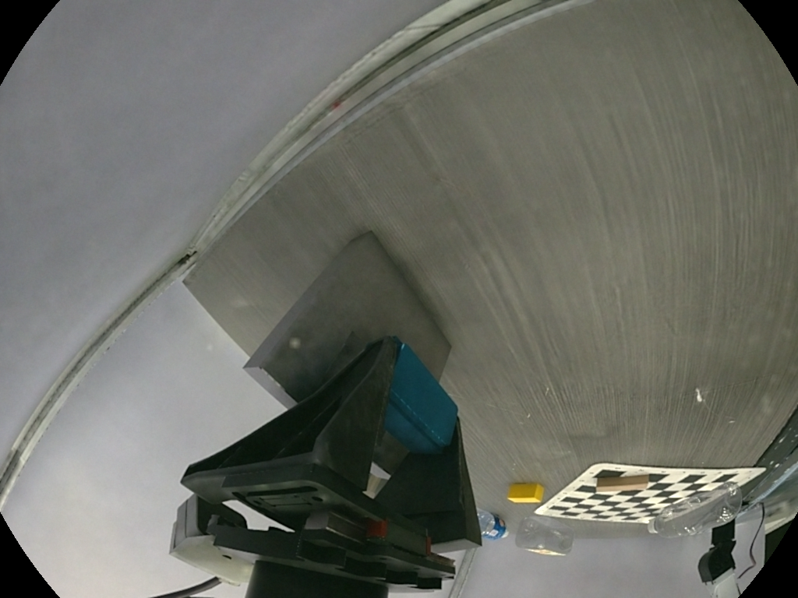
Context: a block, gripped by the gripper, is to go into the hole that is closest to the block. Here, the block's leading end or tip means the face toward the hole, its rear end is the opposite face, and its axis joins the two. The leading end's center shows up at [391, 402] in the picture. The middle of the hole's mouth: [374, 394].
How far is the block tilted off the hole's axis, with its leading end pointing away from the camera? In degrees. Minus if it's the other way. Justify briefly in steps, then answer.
Leading end at [391, 402]
20 mm back along its center line: [422, 399]
If it were straight, that would be at [421, 402]
The difference has a component of 0.9 px further from the camera
At about 1.18 px/mm, that's 0.9 / 1.18 = 0.8 mm
Its rear end leans asin(0.8 / 20) = 2° that way, so its leading end points nearer to the camera
Final answer: -2
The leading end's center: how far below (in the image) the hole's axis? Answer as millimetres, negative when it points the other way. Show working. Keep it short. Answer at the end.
Leading end at [391, 402], hole at [374, 394]
Gap along the axis ≈ 9.9 mm
Pushed straight in, it lands at [378, 402]
Its miss has a component of 8.0 px toward the bottom of the picture
Scale that way ≈ 1.76 px/mm
Offset = 8.0 / 1.76 = 4.5 mm
Final answer: 4.5
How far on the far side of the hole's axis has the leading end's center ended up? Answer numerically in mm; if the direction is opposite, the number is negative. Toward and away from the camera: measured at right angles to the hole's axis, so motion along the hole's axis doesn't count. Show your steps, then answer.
Leading end at [391, 402], hole at [374, 394]
Gap along the axis ≈ 9.9 mm
Pushed straight in, it lands at [378, 402]
Its miss has a component of 4.0 px further from the camera
Scale that way ≈ 1.25 px/mm
Offset = 4.0 / 1.25 = 3.2 mm
Final answer: 3.2
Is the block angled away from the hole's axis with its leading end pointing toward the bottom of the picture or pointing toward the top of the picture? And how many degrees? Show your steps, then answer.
Leading end at [391, 402]
20 mm back along its center line: [422, 399]
If it were straight, that would be at [421, 402]
The difference has a component of 3.4 px toward the top of the picture
At about 1.96 px/mm, that's 3.4 / 1.96 = 1.7 mm
Its rear end leans asin(1.7 / 20) = 5° that way, so its leading end points toward the bottom of the picture
Final answer: Down, 5°
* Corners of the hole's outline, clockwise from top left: [352, 330], [416, 401], [395, 449], [319, 382]
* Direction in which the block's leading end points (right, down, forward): [-0.78, 0.28, 0.56]
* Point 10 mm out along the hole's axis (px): [388, 394]
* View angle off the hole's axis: 45°
